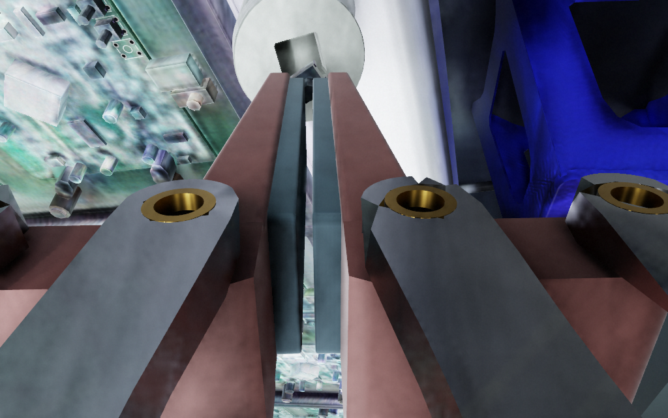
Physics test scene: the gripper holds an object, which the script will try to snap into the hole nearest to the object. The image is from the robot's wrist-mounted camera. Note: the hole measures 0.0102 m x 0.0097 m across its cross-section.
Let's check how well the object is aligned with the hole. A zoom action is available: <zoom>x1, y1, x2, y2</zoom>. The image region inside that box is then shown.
<zoom>230, 0, 380, 150</zoom>
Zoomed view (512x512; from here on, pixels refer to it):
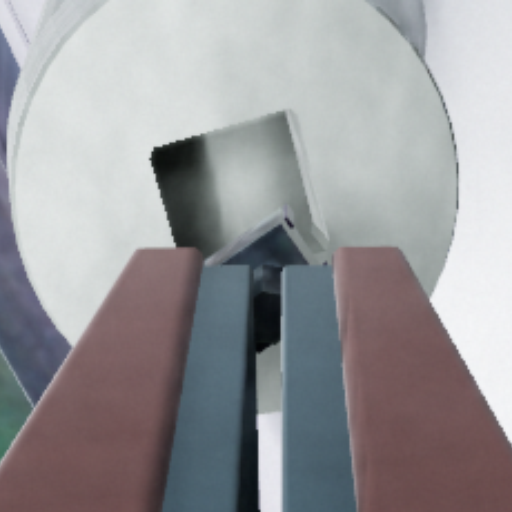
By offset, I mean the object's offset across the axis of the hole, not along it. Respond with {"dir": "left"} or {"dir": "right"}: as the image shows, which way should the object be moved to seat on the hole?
{"dir": "left"}
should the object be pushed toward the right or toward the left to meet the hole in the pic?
toward the left
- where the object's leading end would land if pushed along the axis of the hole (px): x=256, y=245
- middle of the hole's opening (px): x=241, y=200
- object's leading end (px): x=269, y=265
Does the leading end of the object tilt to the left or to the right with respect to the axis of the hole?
right
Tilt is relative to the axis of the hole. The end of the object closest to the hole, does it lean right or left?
It leans right.
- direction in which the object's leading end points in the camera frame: [-0.04, -0.52, 0.85]
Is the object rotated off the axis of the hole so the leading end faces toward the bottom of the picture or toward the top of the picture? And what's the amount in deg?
up, 4°
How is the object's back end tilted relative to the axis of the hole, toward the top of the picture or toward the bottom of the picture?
down
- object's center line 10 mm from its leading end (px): x=268, y=315
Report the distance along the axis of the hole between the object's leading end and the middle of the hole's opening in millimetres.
Can't tell exactly when looking along the axis: about 0 to 10 mm. A side view would settle it.
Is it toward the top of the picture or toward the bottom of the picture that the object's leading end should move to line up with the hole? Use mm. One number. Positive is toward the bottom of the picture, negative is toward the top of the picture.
-3
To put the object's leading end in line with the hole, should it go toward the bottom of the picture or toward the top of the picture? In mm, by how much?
up, 3 mm
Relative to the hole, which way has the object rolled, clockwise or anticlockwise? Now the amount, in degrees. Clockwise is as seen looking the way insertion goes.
anticlockwise, 21°
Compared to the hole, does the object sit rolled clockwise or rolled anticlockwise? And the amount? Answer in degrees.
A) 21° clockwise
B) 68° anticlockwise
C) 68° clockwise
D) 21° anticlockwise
D
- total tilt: 10°
